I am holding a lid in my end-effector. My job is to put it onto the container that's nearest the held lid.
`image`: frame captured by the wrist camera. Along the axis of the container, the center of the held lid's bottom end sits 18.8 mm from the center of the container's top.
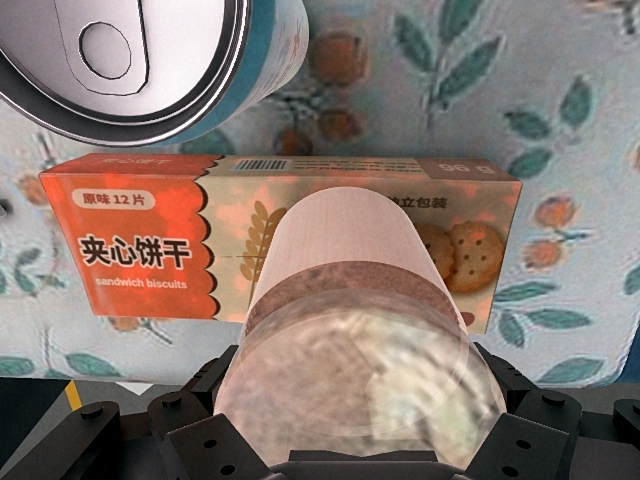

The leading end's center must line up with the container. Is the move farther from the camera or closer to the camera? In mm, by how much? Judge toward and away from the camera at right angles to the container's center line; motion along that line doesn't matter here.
4.1 mm closer
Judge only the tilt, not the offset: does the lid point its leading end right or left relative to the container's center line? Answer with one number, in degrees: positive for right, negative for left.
0.4
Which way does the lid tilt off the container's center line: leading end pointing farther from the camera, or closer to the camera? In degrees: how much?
8.6° farther
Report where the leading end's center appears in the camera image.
[355, 409]
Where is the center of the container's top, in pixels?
[352, 355]
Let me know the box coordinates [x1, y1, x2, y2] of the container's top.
[245, 261, 462, 428]
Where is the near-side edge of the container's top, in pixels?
[344, 261]
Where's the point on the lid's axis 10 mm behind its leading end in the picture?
[357, 435]
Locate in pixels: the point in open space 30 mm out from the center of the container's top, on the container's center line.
[358, 433]
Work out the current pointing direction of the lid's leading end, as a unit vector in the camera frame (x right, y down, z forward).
[0.04, -0.30, 0.95]
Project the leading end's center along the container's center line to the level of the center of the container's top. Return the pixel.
[352, 364]
